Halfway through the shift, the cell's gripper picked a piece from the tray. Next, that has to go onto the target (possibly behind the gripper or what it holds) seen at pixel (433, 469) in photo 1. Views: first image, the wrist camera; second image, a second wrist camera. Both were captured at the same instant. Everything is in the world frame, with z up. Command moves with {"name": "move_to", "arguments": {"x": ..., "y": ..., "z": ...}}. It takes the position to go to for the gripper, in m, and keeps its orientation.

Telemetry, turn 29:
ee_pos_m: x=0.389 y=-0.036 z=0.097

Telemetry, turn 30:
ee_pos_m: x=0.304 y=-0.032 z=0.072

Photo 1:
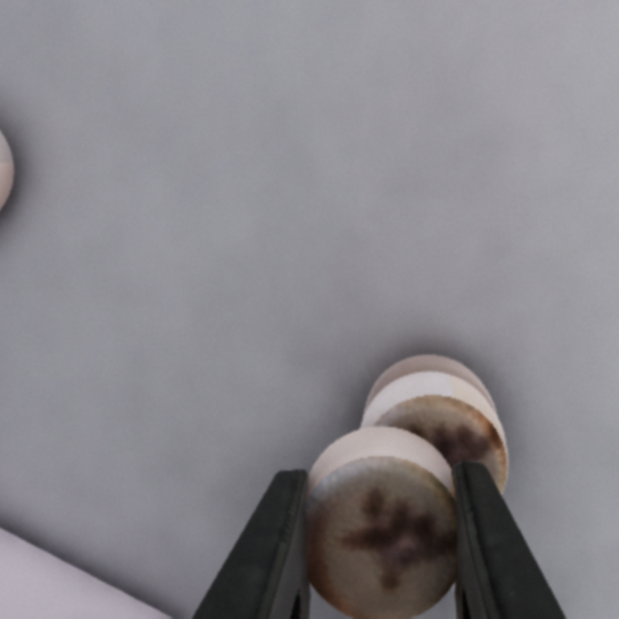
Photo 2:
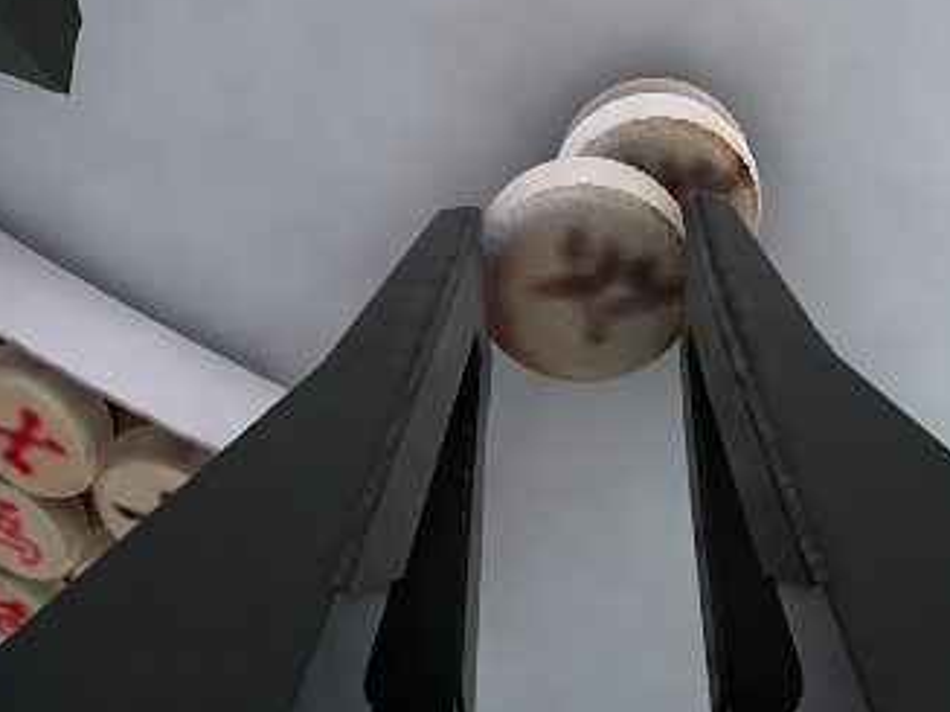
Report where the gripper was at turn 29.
x=0.389 y=-0.036 z=0.097
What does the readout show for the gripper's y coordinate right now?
-0.032 m
